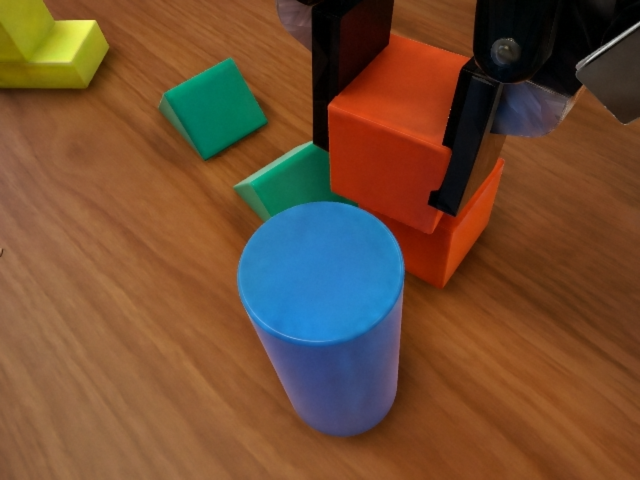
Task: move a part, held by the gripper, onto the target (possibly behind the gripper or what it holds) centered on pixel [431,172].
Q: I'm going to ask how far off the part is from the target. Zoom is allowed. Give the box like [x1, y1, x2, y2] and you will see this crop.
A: [240, 10, 560, 330]
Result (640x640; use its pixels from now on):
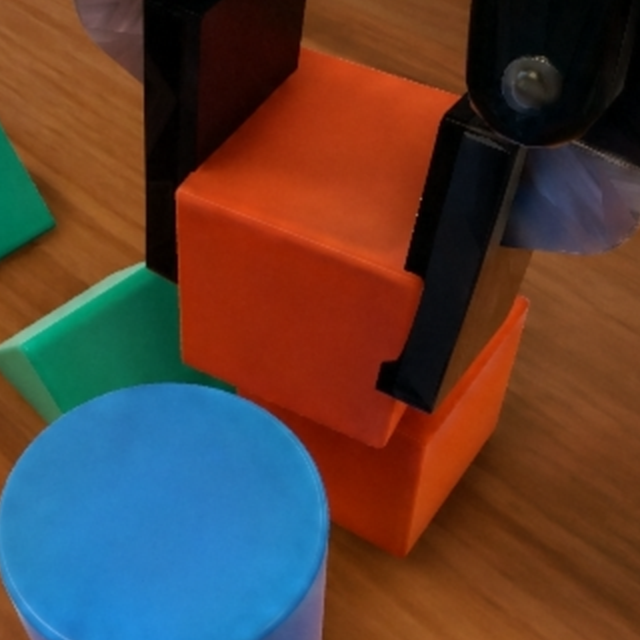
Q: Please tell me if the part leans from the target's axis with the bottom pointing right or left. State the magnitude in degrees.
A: 3.6° left
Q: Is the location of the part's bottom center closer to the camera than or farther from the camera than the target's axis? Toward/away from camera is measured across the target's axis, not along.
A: closer
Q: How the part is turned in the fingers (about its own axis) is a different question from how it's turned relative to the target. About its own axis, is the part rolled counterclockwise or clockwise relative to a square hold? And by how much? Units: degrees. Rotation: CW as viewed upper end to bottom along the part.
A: 5.5° counterclockwise
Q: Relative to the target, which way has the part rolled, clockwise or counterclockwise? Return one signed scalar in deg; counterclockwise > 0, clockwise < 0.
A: 6.3
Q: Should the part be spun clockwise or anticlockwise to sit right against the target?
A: clockwise
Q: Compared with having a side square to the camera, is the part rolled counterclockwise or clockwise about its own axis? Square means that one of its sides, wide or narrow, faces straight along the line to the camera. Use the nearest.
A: clockwise
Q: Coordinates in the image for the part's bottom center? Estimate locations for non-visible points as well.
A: (328, 329)
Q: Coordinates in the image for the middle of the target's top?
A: (382, 324)
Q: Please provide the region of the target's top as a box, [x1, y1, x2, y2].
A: [230, 218, 534, 448]
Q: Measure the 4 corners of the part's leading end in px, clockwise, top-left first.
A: (282, 223), (472, 294), (381, 453), (179, 364)
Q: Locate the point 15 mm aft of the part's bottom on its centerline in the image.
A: (340, 248)
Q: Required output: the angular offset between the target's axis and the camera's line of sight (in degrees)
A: 41.5
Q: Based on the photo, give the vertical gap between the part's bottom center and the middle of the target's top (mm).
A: 2.3
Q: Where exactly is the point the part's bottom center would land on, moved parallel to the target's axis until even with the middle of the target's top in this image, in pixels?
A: (327, 340)
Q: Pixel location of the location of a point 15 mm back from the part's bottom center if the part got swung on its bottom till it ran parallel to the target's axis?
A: (332, 247)
